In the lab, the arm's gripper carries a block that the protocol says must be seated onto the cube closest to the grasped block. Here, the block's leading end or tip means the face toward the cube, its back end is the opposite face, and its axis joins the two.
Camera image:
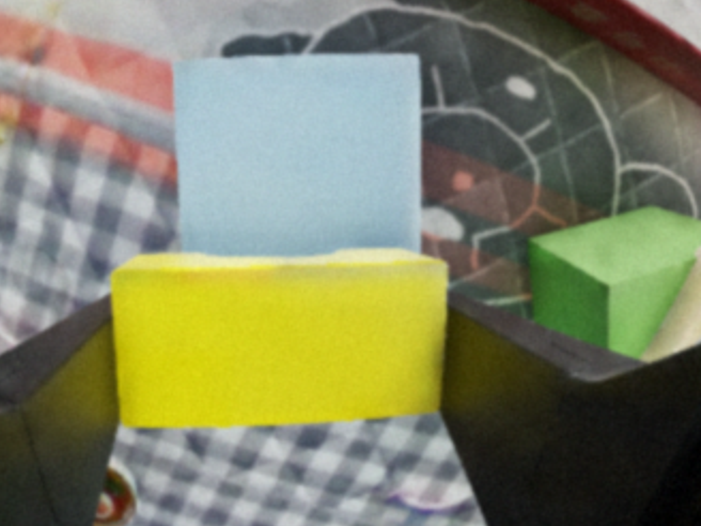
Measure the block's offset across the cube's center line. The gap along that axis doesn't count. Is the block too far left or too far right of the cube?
left

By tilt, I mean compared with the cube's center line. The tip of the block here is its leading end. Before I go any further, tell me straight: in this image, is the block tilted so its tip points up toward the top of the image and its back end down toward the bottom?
No

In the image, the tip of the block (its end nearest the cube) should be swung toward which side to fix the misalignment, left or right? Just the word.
right

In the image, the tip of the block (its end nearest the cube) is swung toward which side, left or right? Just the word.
left

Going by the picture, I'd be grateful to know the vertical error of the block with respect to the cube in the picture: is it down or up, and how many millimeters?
Down, 28.0 mm

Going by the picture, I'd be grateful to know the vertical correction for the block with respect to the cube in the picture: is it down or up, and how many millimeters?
Up, 28.0 mm

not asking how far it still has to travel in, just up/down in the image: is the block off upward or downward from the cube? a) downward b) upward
a
